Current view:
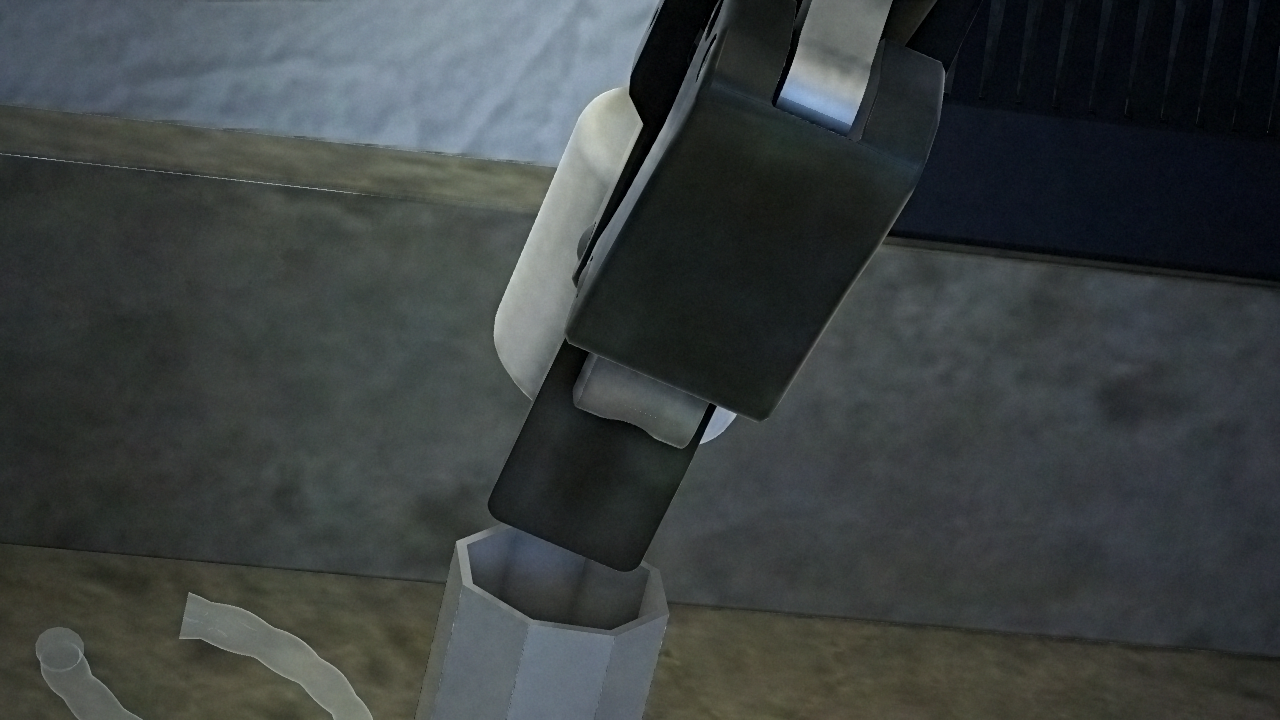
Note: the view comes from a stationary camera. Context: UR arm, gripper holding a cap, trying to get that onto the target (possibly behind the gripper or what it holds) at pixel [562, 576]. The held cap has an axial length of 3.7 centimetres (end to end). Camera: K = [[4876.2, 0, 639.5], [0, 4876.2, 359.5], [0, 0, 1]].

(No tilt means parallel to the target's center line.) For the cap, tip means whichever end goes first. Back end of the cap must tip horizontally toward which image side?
Left

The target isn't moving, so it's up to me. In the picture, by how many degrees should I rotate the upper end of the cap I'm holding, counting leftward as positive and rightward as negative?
8°

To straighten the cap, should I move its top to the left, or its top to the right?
Top to the left

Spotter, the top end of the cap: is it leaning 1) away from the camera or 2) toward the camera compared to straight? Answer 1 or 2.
2

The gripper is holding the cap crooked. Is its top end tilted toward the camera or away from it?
toward

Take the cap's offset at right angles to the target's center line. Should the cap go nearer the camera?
Yes

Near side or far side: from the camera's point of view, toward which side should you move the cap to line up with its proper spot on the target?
Near side
